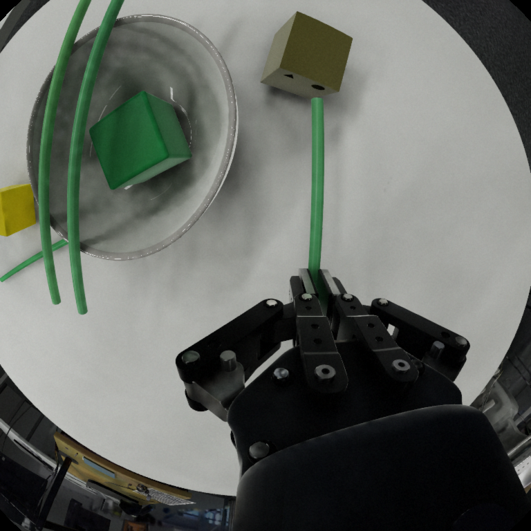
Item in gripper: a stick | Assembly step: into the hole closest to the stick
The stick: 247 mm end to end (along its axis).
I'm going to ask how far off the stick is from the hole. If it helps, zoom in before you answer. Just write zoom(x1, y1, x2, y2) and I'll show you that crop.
zoom(280, 50, 380, 150)
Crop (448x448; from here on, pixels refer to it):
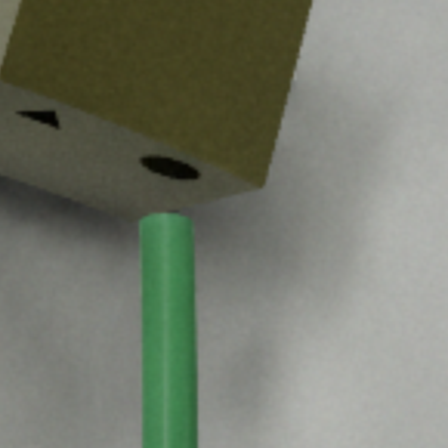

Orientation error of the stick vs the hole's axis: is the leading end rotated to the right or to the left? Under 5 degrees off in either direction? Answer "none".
Left

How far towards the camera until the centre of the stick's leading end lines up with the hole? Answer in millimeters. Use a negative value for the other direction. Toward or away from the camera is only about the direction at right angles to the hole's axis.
-0.5

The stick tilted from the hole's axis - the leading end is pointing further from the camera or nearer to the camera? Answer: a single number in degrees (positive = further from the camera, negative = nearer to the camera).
8
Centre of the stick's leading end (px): [166, 223]
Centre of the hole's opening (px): [170, 168]
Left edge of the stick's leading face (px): [139, 222]
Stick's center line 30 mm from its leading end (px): [168, 412]
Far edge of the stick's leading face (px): [164, 233]
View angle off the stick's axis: 67 degrees
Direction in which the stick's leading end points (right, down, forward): [0.02, -0.96, -0.26]

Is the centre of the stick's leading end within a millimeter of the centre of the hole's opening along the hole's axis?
No
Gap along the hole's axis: 9.2 mm
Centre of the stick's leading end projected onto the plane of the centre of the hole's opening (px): [181, 170]
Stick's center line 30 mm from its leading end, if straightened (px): [115, 407]
